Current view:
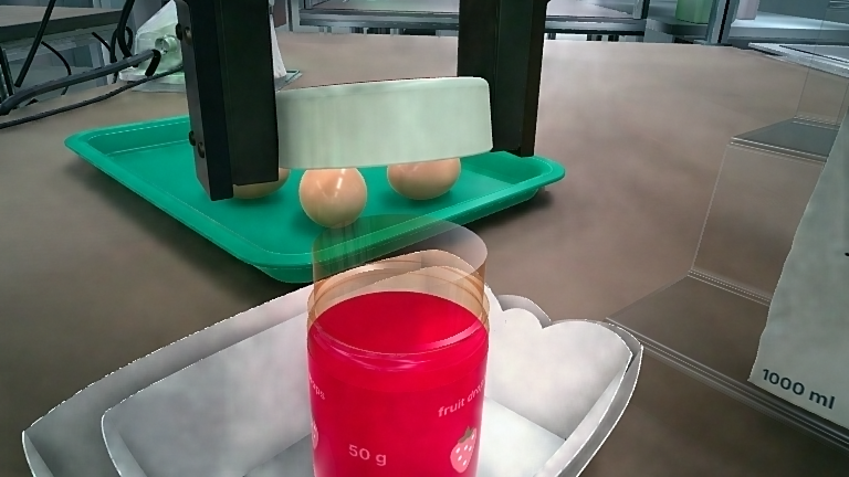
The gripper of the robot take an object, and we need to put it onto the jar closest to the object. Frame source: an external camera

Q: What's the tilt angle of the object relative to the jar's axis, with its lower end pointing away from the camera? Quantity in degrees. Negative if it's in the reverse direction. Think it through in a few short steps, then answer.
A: Lower end at (384, 156)
10 mm back along its center line: (381, 116)
If it were straight, that would be at (385, 117)
The difference has a component of 1.9 px away from the camera
At about 0.91 px/mm, that's 1.9 / 0.91 = 2.1 mm
Its top leans asin(2.1 / 10) = 12° that way, so its lower end points towards the camera
Final answer: -12

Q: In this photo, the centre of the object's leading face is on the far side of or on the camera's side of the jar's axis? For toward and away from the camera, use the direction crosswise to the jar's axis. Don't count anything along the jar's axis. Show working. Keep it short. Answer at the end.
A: Lower end at (384, 156), jar at (400, 245)
Gap along the axis ≈ 24.6 mm
Pushed straight on, it lands at (384, 243)
Its miss has a component of 2.5 px away from the camera
Scale that way ≈ 1.54 px/mm
Offset = 2.5 / 1.54 = 1.6 mm
Final answer: Far side

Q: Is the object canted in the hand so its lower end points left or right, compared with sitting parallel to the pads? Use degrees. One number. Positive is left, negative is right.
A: 0

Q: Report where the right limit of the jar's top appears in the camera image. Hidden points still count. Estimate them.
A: (487, 246)

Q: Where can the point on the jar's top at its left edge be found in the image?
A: (311, 245)

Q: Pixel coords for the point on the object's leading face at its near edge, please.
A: (380, 166)

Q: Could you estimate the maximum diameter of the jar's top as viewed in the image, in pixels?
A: 175

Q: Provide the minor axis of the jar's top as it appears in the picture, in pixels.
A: 75

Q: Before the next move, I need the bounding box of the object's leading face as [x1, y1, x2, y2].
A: [276, 145, 492, 169]

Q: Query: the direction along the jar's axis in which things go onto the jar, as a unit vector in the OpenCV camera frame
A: [-0.03, 0.91, 0.41]

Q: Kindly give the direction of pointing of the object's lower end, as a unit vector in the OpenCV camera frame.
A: [0.07, 0.97, 0.21]

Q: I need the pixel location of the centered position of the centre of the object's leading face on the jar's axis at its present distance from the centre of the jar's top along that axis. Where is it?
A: (401, 158)
